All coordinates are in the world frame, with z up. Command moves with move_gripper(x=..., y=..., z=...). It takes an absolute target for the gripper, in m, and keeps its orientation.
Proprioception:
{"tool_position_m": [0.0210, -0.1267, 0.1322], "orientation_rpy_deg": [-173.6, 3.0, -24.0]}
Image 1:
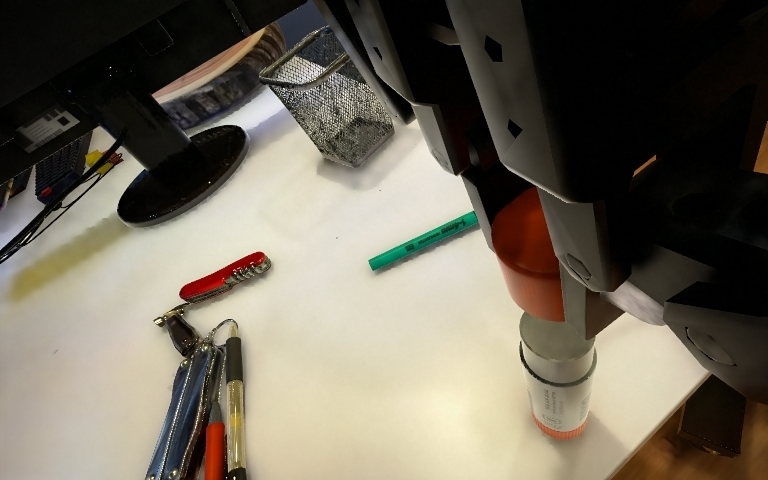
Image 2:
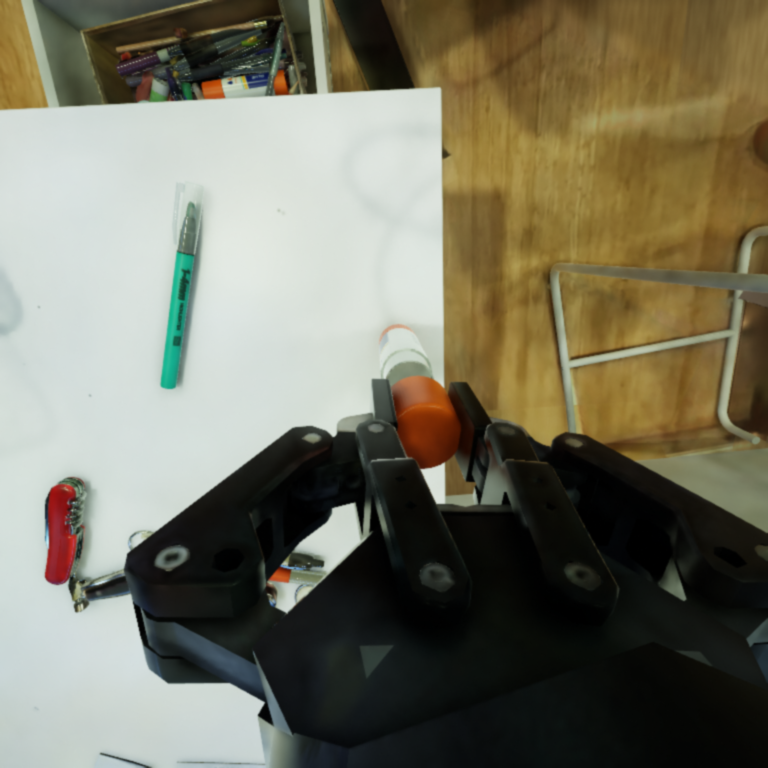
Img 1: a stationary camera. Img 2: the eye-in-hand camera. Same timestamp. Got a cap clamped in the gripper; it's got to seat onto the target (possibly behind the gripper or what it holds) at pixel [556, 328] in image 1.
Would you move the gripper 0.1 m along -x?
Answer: move_gripper(x=-0.0790, y=-0.1267, z=0.1322)

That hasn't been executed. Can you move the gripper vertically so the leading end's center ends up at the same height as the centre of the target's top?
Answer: move_gripper(x=0.0210, y=-0.1267, z=0.1003)
